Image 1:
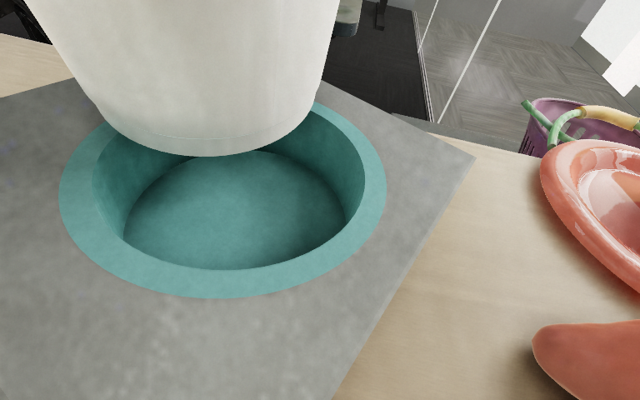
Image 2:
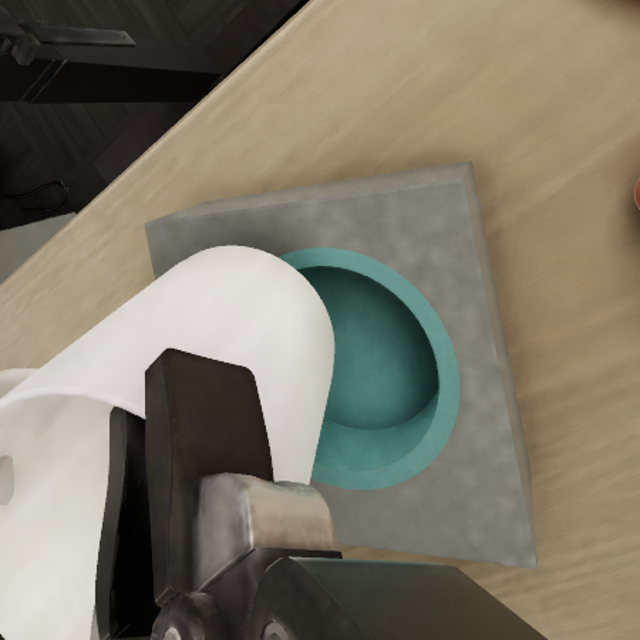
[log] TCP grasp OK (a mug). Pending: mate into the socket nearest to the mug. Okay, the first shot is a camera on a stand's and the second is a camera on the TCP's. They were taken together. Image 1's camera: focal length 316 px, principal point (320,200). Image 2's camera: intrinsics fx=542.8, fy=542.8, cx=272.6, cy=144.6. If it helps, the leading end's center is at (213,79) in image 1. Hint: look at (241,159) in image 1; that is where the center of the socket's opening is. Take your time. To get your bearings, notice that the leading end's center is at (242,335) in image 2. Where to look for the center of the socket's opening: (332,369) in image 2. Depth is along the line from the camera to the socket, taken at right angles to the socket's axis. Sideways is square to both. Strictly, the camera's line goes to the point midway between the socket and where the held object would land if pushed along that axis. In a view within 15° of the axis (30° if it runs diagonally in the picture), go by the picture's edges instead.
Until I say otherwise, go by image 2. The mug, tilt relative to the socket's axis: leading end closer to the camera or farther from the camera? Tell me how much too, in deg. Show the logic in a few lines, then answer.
If it were straight, the mug would be seen about 35° from end-on
It's seen about 36° from end-on
Its back end leans 36 - 35 = 1° farther from the camera, so its leading end points closer to the camera
=> Closer, 1°

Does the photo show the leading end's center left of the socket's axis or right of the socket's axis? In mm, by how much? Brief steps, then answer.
Leading end at (242,335), socket at (332,369)
Gap along the axis ≈ 6.9 mm
Pushed straight in, it lands at (251,327)
Its miss has a component of 89.5 px left
Scale that way ≈ 3.04 px/mm
Offset = 89.5 / 3.04 = 29.4 mm
=> Left, 29.4 mm

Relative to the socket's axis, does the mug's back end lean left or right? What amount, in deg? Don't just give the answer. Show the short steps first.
Leading end at (242,335)
10 mm back along its center line: (232,351)
If it were straight, that would be at (228,348)
The difference has a component of 5.3 px right
At about 3.16 px/mm, that's 5.3 / 3.16 = 1.7 mm
Its back end leans asin(1.7 / 10) = 10° that way, so its leading end points left
=> Right, 10°
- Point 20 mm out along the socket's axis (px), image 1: (239,92)
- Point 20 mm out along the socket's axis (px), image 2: (313,400)
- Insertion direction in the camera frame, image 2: [0.39, -0.08, 0.92]
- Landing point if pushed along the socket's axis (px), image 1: (214,99)

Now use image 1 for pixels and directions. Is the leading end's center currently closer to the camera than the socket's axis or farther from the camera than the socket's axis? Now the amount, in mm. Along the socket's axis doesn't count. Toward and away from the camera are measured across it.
Farther, 30.6 mm

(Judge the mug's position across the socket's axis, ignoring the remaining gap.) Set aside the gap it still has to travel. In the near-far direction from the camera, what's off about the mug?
It's too far from the camera.
